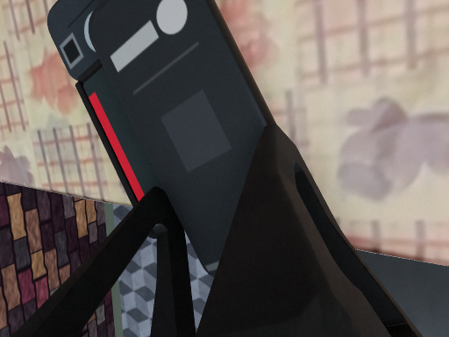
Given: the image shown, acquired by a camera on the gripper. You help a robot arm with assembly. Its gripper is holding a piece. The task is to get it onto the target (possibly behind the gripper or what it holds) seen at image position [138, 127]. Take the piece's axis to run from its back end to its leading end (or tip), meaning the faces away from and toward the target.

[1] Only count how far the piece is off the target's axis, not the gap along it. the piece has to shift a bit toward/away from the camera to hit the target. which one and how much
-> away, 32.7 mm

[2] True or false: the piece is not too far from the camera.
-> True
